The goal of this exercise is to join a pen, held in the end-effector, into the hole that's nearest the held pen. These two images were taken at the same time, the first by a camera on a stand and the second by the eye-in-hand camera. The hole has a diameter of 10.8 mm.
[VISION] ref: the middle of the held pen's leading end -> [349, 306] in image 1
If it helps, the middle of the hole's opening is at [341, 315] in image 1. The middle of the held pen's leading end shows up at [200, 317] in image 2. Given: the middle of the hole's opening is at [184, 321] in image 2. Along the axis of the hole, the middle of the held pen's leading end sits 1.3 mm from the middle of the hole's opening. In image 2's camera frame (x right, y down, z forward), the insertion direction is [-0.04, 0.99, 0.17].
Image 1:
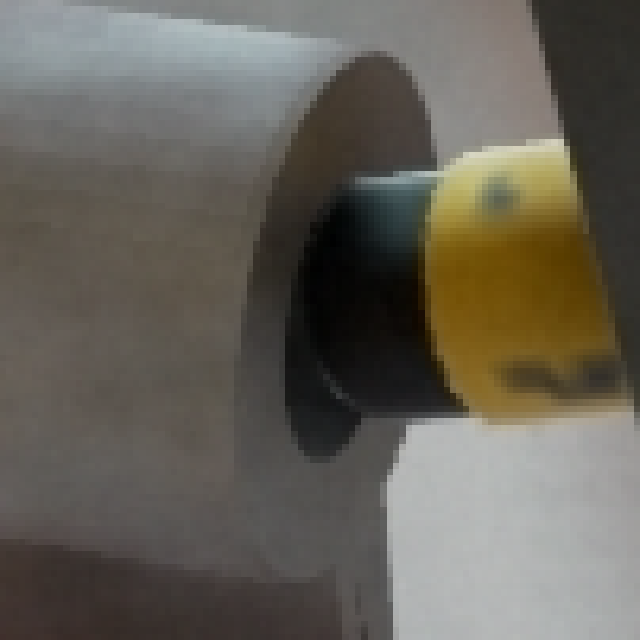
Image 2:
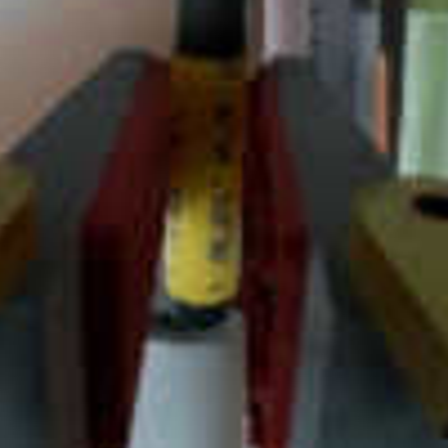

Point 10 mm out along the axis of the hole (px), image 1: [597, 355]
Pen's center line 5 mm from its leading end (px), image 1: [473, 291]
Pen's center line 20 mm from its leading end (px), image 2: [204, 195]
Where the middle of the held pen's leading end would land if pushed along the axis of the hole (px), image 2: [199, 325]
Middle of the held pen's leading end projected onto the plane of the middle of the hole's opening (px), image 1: [315, 301]
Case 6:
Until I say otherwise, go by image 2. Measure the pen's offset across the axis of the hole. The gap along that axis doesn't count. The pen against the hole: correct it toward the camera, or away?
away
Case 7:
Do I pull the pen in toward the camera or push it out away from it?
Push it out away from the camera, 1.8 mm.
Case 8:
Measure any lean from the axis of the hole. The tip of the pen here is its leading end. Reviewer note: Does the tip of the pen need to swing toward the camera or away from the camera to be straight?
The tip needs to swing 16° toward the camera.
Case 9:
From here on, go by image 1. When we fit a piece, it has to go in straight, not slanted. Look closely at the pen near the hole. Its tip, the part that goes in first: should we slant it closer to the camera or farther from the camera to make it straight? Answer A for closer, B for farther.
A
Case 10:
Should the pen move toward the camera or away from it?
away
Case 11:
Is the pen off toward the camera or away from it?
toward
